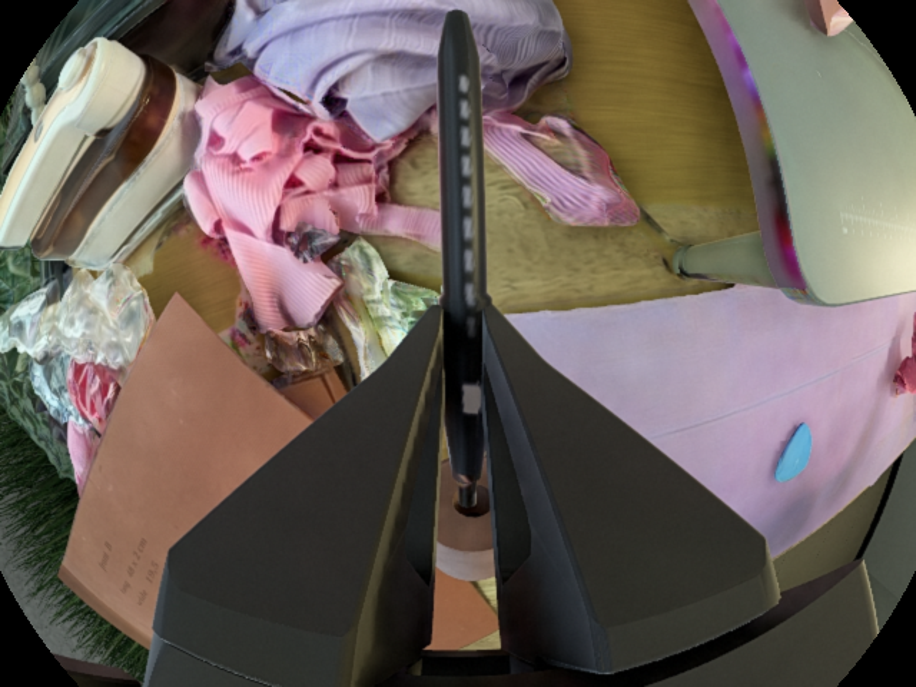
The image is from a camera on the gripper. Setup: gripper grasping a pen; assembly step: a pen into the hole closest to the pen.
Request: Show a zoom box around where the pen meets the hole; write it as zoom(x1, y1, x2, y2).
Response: zoom(400, 440, 550, 590)
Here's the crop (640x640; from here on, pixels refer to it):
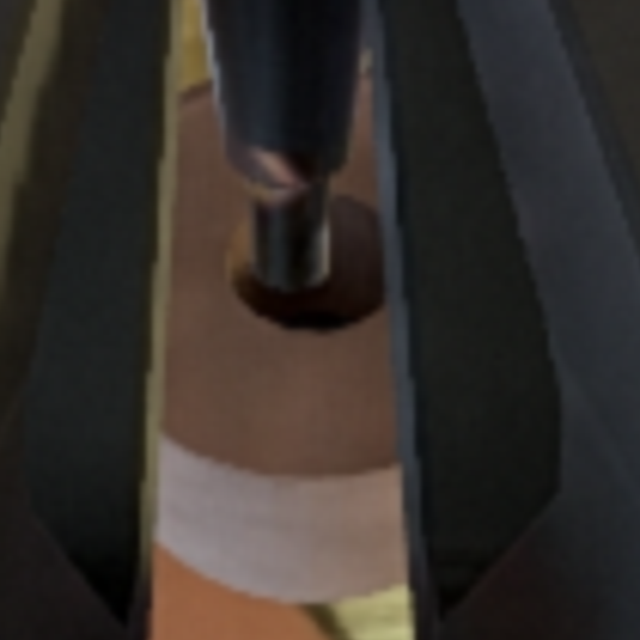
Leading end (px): (290, 266)
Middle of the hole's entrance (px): (314, 260)
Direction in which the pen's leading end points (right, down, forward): [0.03, 0.95, 0.30]
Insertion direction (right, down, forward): [0.04, 0.83, 0.56]
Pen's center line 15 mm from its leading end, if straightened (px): (286, 154)
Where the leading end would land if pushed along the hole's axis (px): (291, 283)
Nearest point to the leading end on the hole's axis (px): (314, 243)
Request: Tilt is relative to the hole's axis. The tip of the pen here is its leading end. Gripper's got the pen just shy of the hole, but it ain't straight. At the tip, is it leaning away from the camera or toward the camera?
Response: Toward
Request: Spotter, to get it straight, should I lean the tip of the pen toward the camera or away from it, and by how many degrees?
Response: Away from the camera, 16°
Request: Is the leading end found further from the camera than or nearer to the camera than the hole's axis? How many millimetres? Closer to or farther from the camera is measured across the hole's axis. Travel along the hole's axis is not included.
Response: 2 mm nearer
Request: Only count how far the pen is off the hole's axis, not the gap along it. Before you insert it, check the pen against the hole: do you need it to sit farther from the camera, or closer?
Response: Farther
